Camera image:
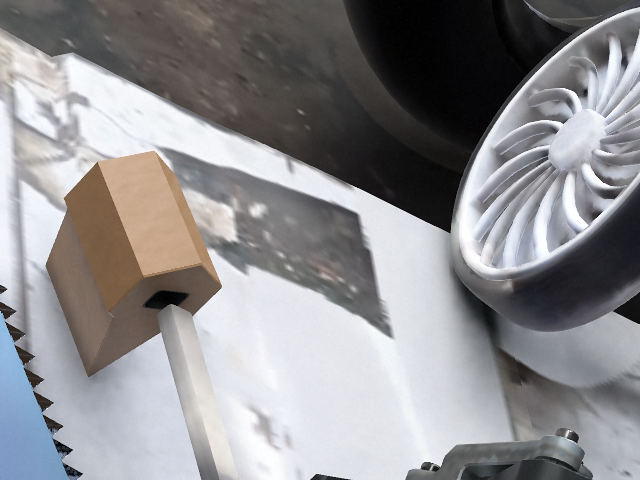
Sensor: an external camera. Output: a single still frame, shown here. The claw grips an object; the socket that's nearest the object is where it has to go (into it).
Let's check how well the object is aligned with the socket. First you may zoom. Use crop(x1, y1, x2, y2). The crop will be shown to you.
crop(100, 280, 260, 440)
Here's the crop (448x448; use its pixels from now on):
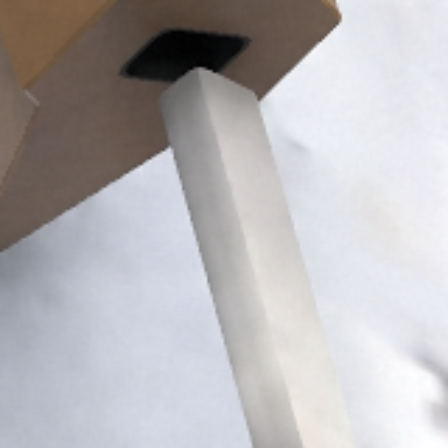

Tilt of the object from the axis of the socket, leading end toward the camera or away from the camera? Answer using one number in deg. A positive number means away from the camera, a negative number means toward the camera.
13

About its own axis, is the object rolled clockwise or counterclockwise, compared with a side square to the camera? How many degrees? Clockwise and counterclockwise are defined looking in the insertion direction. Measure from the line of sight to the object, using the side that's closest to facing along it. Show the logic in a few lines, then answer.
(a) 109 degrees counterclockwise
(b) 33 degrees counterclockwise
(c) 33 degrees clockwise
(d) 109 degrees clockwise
Across its leading end, its midline runs from (184, 112) to (228, 76)
Square to the camera, that would run from (176, 102) to (236, 85)
So it's rolled about 33° counterclockwise
Answer: b

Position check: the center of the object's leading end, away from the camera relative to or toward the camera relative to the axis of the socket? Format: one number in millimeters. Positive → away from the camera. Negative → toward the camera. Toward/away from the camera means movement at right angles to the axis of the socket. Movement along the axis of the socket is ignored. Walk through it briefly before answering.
Leading end at (206, 94), socket at (185, 56)
Gap along the axis ≈ 4.0 mm
Pushed straight in, it lands at (193, 62)
Its miss has a component of 7.9 px away from the camera
Scale that way ≈ 4.81 px/mm
Offset = 7.9 / 4.81 = 1.6 mm
Answer: 1.6

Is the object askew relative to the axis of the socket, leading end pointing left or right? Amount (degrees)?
5 degrees right

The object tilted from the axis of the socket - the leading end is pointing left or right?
Right

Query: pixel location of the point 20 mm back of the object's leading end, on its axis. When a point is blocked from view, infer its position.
(247, 240)

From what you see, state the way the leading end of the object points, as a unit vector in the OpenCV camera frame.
[-0.24, -0.70, 0.67]

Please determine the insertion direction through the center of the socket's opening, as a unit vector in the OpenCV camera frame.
[-0.36, -0.80, 0.48]

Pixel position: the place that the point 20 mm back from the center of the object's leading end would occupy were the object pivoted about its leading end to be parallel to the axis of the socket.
(272, 258)
